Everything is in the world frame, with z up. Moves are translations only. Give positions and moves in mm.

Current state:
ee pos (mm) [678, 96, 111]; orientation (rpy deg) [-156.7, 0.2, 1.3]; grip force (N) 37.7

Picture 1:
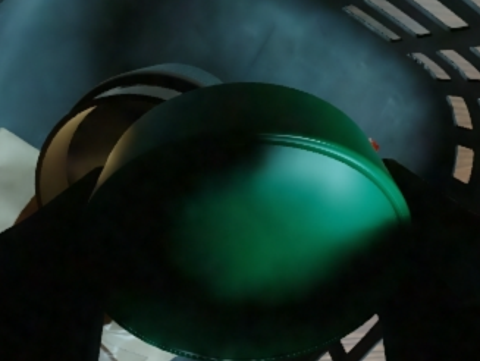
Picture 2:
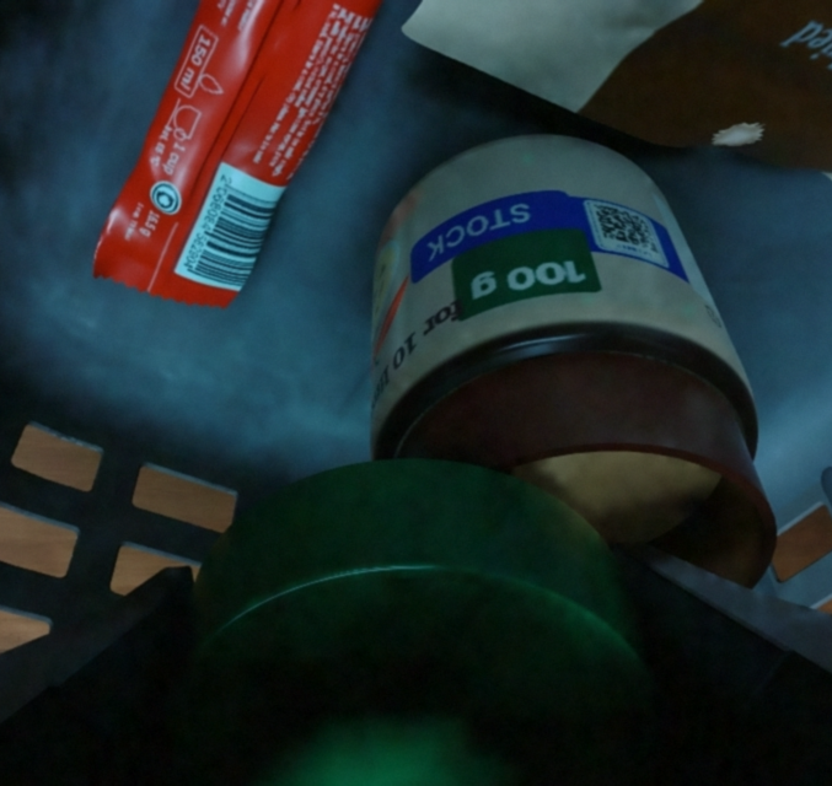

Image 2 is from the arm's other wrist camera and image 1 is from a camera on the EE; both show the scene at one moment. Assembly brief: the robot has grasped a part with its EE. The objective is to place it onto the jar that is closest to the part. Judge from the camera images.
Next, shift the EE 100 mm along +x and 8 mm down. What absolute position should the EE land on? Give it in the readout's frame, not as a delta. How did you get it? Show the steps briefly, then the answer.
Now at [678, 96, 111]
Move by [100, 0, -8]
x: 678 + 100 = 778
y: 96 + 0 = 96
z: 111 - 8 = 103
=> [778, 96, 103]
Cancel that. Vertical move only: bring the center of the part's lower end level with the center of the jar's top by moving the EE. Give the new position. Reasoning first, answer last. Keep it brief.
Now at [678, 96, 111]
Move by [0, 0, -10]
x: 678 + 0 = 678
y: 96 + 0 = 96
z: 111 - 10 = 101
=> [678, 96, 101]
